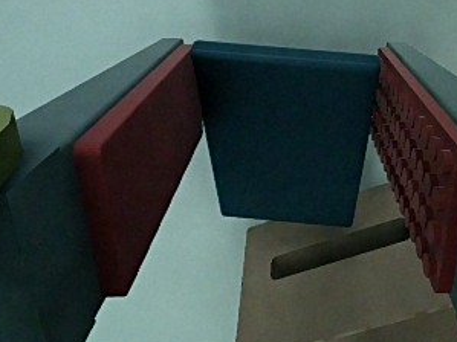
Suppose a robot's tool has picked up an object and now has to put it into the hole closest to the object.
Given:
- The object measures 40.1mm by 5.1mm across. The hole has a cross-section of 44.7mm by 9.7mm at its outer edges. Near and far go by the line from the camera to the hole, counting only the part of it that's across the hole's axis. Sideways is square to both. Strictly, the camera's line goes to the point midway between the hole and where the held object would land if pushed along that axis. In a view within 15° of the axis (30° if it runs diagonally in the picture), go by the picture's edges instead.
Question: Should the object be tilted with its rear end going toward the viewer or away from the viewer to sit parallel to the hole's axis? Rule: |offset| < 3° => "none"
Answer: Away

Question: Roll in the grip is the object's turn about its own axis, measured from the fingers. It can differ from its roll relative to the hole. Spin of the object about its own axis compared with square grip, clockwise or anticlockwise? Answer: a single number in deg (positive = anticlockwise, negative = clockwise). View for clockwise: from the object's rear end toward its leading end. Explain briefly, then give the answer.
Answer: Across its leading end, its midline runs from x=222, y=210 to x=352, y=222
Square in the fingers, that would run from x=220, y=217 to x=352, y=216
So it's rolled about 6° clockwise
Answer: -6

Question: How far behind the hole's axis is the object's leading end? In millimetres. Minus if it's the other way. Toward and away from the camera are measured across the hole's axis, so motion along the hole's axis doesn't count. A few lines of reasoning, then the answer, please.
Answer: Leading end at x=287, y=216, hole at x=338, y=248
Gap along the axis ≈ 12.8 mm
Pushed straight in, it lands at x=302, y=244
Its miss has a component of 21.3 px away from the viewer
Scale that way ≈ 2.24 px/mm
Offset = 21.3 / 2.24 = 9.5 mm
Answer: 9.5

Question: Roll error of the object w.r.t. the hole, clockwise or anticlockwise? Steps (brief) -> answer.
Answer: Across its leading end, its midline runs from x=222, y=210 to x=352, y=222
Matched to the hole, that would run from x=220, y=220 to x=351, y=213
So it's rolled about 10° clockwise
Answer: Clockwise

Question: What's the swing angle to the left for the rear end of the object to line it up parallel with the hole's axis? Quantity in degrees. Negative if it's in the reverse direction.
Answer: 16
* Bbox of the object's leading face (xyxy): [220, 204, 352, 229]
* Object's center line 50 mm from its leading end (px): x=286, y=95
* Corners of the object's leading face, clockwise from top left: x=223, y=204, x=352, y=215, x=352, y=229, x=220, y=217
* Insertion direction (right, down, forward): [0.35, 0.77, 0.53]
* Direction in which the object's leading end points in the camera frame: [-0.04, 0.67, 0.74]
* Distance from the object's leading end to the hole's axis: 13.1 mm
